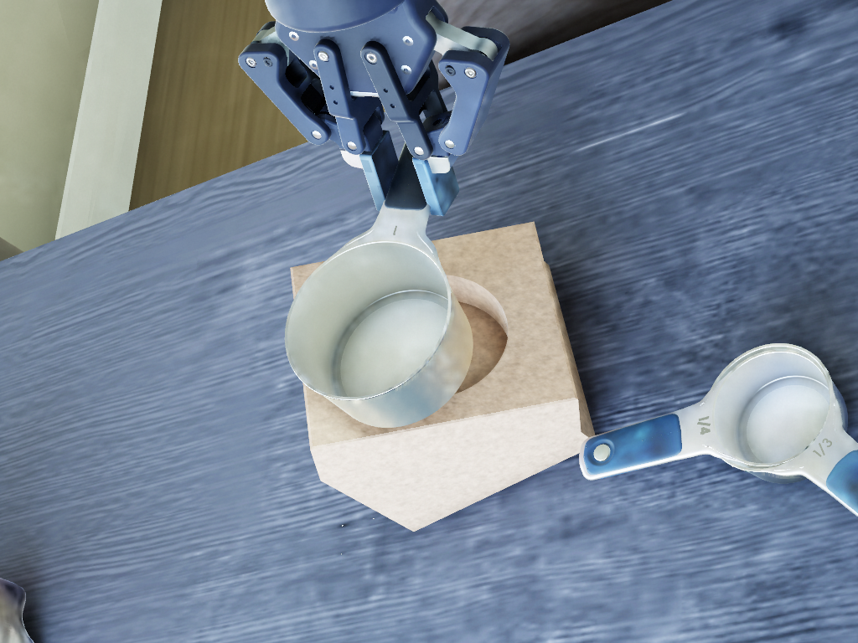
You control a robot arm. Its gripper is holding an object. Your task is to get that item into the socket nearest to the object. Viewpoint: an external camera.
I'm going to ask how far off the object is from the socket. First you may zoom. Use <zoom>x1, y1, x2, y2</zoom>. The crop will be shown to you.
<zoom>150, 200, 520, 570</zoom>
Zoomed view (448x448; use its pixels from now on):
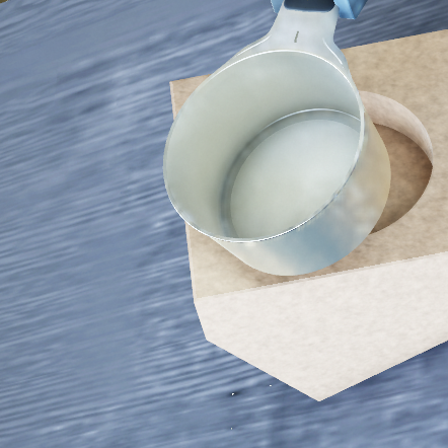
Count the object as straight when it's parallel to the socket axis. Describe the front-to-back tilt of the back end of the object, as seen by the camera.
Leaning toward the camera
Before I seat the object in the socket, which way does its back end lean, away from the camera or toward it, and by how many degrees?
Toward the camera, by 6 degrees.
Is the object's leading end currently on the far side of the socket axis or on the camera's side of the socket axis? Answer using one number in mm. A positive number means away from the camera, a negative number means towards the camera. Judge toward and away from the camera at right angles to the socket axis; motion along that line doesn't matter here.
-29.9
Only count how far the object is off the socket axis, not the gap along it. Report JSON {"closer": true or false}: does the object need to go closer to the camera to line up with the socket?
{"closer": false}
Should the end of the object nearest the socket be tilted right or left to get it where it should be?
left
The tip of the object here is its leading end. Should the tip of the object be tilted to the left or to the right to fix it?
The tip should be tilted to the left.
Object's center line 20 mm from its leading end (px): [285, 169]
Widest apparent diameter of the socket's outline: 190 px
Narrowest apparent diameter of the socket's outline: 148 px
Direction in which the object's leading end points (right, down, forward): [0.36, 0.45, 0.81]
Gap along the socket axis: 24.6 mm
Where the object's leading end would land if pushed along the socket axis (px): [312, 225]
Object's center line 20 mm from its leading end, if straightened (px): [297, 162]
